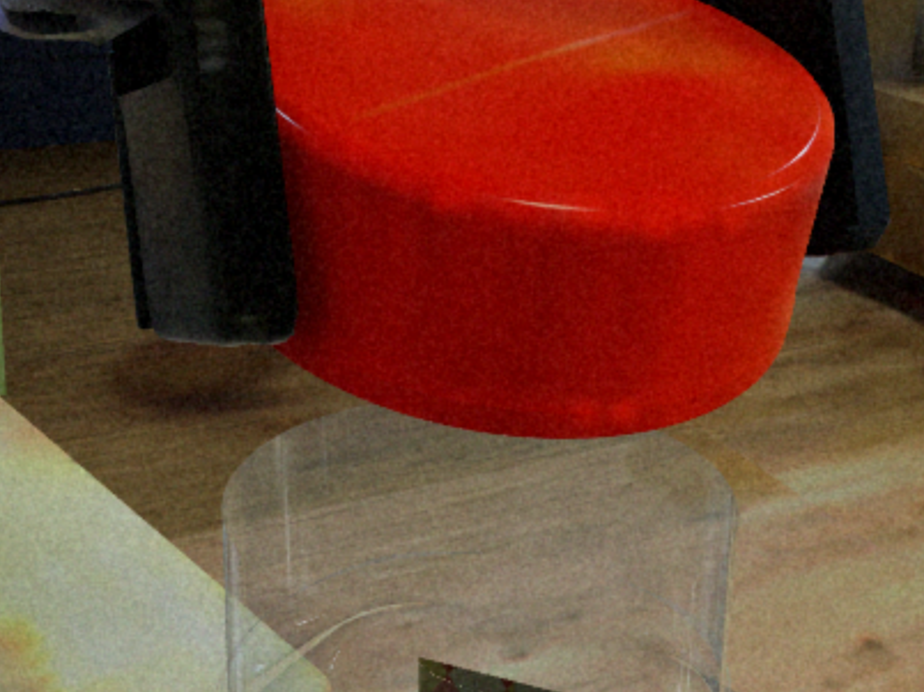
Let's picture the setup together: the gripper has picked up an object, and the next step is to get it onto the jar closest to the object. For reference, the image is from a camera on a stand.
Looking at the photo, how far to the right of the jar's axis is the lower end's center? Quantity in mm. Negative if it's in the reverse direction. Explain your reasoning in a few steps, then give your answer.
Lower end at (505, 265), jar at (484, 494)
Gap along the axis ≈ 22.0 mm
Pushed straight on, it lands at (498, 472)
Its miss has a component of 12.4 px right
Scale that way ≈ 10.11 px/mm
Offset = 12.4 / 10.11 = 1.2 mm
=> +1.2
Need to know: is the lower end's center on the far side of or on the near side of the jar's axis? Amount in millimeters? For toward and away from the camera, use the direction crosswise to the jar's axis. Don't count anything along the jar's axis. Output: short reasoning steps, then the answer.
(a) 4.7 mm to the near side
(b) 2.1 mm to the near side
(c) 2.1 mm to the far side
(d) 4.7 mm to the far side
Lower end at (505, 265), jar at (484, 494)
Gap along the axis ≈ 22.0 mm
Pushed straight on, it lands at (498, 472)
Its miss has a component of 21.5 px to the far side
Scale that way ≈ 4.56 px/mm
Offset = 21.5 / 4.56 = 4.7 mm
=> d
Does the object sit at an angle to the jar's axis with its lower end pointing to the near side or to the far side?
far side
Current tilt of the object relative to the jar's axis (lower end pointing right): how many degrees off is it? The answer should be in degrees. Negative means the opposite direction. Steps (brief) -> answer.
Lower end at (505, 265)
20 mm back along its center line: (538, 79)
If it were straight, that would be at (513, 61)
The difference has a component of 25.3 px right
At about 10.94 px/mm, that's 25.3 / 10.94 = 2.3 mm
Its top leans asin(2.3 / 20) = 7° that way, so its lower end points left
=> -7
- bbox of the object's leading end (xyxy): [209, 129, 786, 449]
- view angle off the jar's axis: 63°
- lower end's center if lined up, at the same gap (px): (492, 281)
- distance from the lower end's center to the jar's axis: 4.9 mm
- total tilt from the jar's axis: 15°
